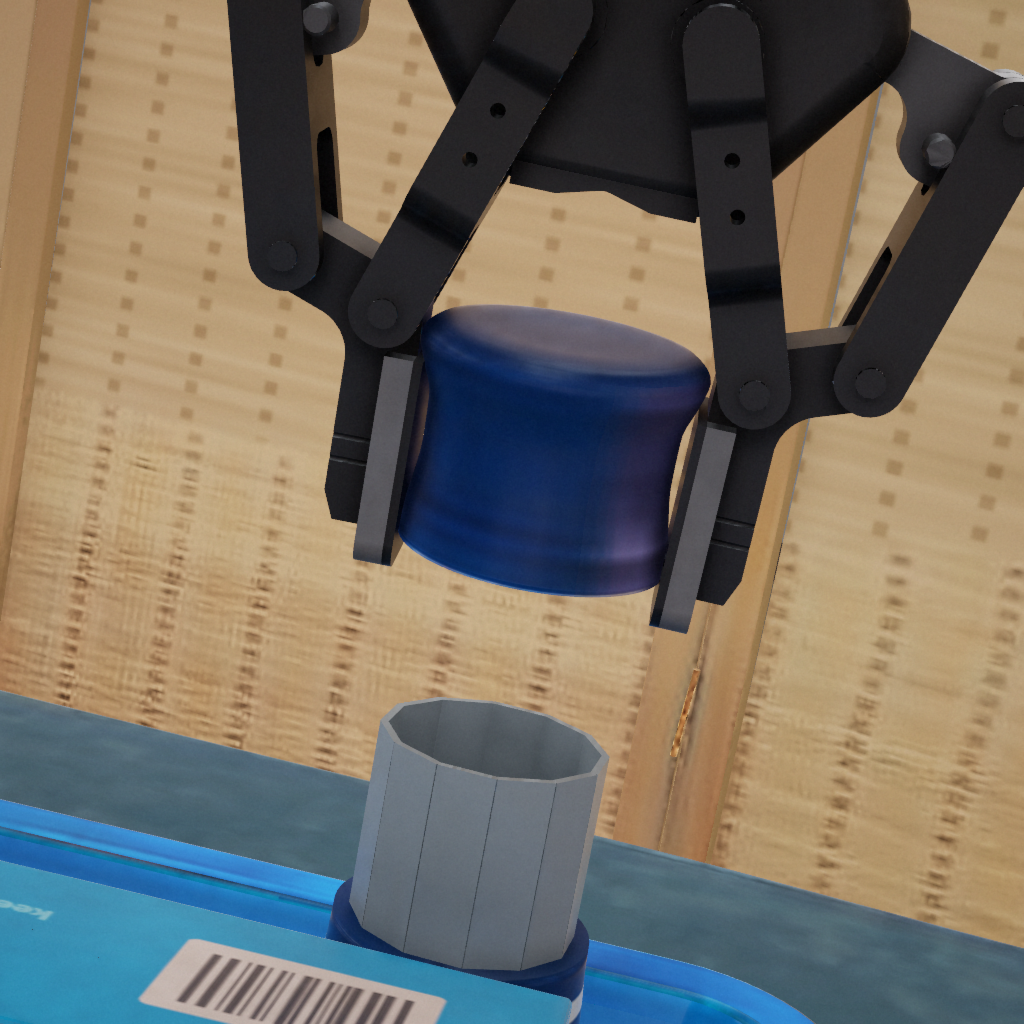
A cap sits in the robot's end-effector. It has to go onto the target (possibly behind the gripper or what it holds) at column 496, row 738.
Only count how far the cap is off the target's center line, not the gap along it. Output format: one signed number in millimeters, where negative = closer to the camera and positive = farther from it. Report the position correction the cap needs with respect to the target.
-4.8
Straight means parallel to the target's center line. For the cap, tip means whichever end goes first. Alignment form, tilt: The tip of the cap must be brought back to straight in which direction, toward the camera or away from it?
The tip must be brought back 3° toward the camera.
